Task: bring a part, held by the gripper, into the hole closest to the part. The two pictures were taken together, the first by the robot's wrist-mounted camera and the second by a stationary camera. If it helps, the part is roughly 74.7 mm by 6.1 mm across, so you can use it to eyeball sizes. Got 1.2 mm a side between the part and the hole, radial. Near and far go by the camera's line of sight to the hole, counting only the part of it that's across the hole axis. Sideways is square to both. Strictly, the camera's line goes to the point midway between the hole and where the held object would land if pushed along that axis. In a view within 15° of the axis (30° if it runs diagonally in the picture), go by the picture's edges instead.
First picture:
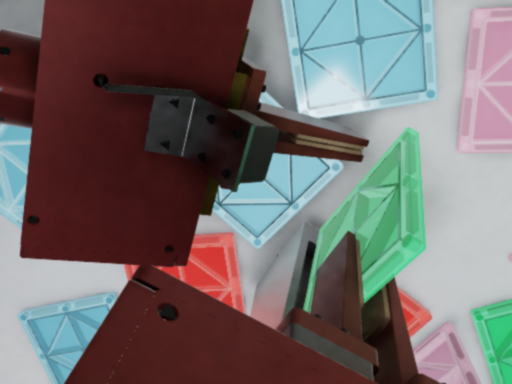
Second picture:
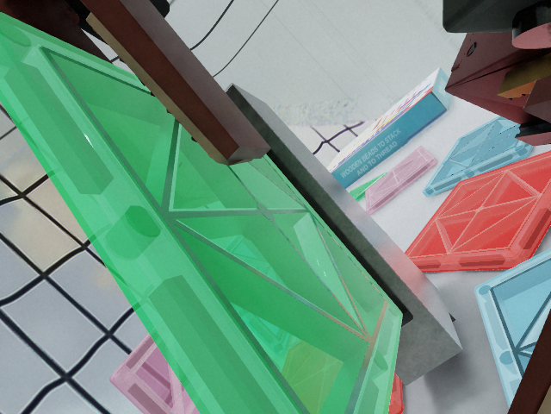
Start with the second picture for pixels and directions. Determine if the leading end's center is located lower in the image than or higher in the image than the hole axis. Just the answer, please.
higher
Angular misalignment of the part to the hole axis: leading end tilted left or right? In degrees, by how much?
right, 3°
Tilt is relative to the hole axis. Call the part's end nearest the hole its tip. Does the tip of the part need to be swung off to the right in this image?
No.
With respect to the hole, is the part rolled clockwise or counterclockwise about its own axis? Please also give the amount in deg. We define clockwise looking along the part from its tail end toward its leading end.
counterclockwise, 1°
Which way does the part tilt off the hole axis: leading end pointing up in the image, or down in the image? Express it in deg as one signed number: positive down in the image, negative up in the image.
+3
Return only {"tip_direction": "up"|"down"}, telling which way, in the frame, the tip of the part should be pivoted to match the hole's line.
{"tip_direction": "up"}
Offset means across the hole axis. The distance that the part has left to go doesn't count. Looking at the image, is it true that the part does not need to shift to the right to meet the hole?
No
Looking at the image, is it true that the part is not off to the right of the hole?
Yes
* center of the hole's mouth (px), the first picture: (305, 292)
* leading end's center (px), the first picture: (314, 283)
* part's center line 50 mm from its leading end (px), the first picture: (377, 217)
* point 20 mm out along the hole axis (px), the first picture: (327, 267)
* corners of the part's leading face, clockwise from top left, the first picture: (319, 229), (328, 235), (307, 352), (295, 346)
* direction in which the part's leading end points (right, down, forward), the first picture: [-0.43, 0.65, 0.62]
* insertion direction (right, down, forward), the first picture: [-0.45, 0.69, 0.57]
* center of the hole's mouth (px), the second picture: (322, 229)
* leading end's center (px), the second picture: (307, 217)
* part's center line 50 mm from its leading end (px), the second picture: (224, 224)
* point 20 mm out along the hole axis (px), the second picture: (308, 237)
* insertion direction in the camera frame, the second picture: [0.32, -0.06, 0.94]
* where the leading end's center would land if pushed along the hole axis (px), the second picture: (316, 214)
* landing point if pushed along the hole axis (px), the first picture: (301, 297)
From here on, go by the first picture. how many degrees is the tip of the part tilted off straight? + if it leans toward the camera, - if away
-4°
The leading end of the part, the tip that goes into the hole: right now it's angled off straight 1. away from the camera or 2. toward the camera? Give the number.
1
